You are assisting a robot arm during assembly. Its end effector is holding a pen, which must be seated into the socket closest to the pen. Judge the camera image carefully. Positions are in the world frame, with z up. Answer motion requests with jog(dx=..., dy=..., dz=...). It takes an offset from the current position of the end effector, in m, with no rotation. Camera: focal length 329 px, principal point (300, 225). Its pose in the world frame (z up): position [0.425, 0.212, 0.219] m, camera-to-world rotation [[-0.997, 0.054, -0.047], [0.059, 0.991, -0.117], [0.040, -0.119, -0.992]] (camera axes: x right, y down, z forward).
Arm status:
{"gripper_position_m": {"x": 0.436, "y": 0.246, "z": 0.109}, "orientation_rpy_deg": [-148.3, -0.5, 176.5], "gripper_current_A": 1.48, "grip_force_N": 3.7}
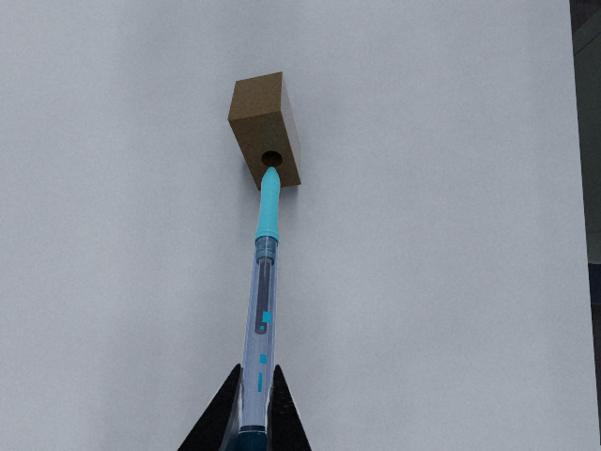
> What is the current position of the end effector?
{"x": 0.436, "y": 0.246, "z": 0.109}
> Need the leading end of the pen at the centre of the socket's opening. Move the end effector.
jog(dx=0.000, dy=-0.002, dz=0.001)
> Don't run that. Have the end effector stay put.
jog(dx=0.000, dy=0.000, dz=0.000)
